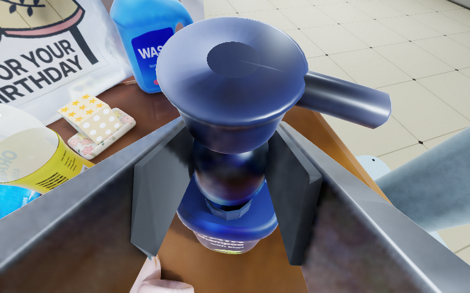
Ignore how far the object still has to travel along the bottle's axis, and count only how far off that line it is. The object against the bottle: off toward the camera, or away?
away

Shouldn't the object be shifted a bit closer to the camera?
Yes

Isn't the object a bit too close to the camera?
No

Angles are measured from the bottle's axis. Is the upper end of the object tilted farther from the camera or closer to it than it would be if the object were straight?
closer
